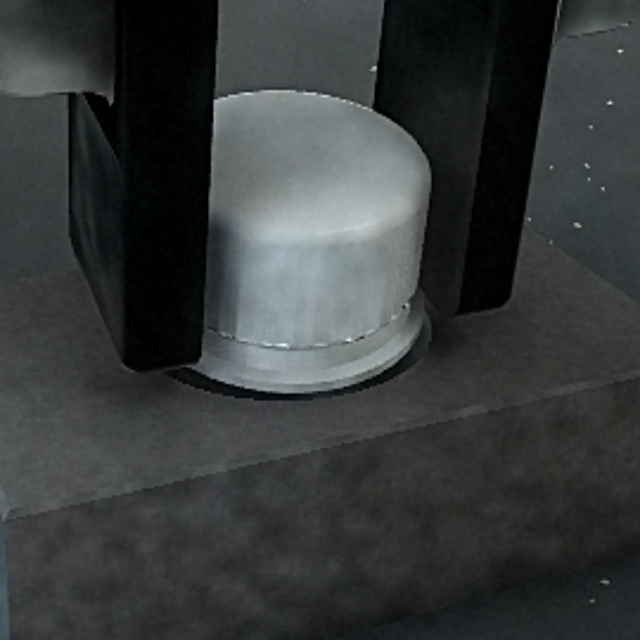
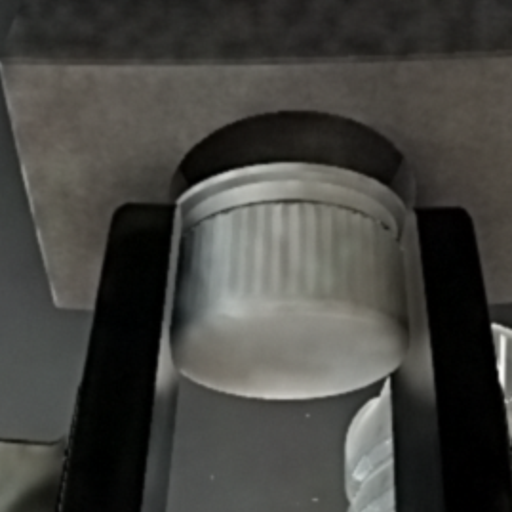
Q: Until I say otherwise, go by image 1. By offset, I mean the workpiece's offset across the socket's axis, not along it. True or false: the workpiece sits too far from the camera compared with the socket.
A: False
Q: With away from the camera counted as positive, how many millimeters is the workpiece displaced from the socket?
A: -1 mm
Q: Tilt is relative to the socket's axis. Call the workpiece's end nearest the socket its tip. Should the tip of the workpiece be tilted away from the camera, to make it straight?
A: No
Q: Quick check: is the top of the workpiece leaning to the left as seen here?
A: No.
